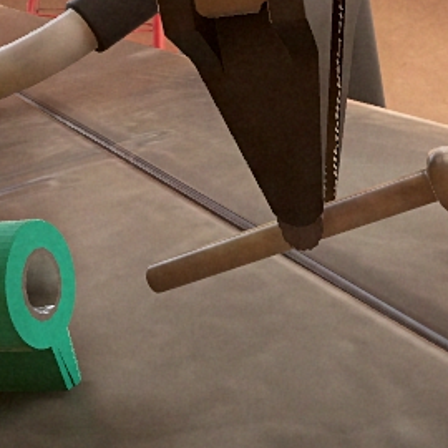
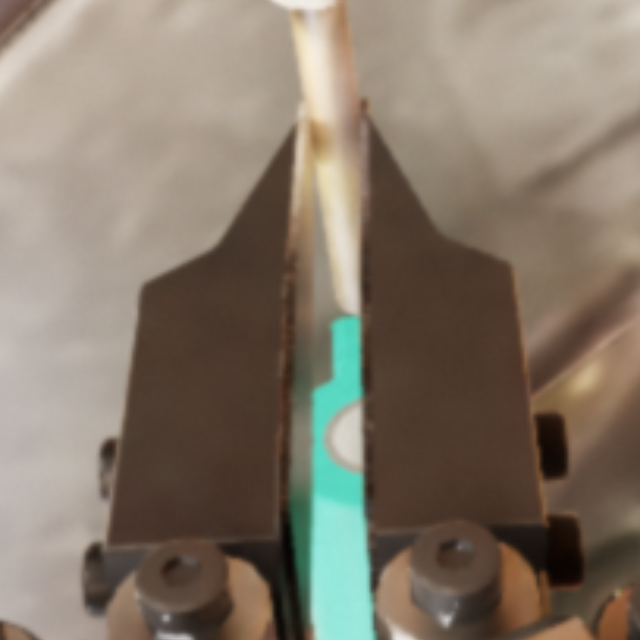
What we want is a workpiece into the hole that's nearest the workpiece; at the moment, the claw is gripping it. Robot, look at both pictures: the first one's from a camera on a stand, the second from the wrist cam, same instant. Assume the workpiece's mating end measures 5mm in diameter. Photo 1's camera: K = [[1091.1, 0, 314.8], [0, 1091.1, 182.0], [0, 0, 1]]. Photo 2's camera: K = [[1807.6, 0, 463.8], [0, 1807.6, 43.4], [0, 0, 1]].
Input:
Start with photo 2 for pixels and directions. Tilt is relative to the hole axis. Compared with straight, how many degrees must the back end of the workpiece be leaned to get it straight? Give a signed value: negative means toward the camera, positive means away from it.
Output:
+15.1°
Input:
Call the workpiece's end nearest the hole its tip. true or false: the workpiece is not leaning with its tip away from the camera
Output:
false
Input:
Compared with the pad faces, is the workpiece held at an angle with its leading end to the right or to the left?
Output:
Right
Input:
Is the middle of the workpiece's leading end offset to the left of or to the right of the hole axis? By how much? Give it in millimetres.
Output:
0 mm
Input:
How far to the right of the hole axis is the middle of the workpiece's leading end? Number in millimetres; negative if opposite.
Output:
0
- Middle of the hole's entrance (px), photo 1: (42, 284)
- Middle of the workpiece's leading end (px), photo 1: (153, 279)
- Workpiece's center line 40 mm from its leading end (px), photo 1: (380, 202)
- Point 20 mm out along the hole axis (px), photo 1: (153, 278)
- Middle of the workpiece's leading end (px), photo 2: (360, 297)
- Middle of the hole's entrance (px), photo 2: (376, 434)
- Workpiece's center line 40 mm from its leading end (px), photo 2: (323, 45)
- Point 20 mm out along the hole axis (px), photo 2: (357, 298)
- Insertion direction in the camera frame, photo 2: [0.07, 0.83, 0.55]
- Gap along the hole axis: 20 mm
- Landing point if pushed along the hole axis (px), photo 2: (379, 434)
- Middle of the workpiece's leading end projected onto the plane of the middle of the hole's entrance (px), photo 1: (41, 284)
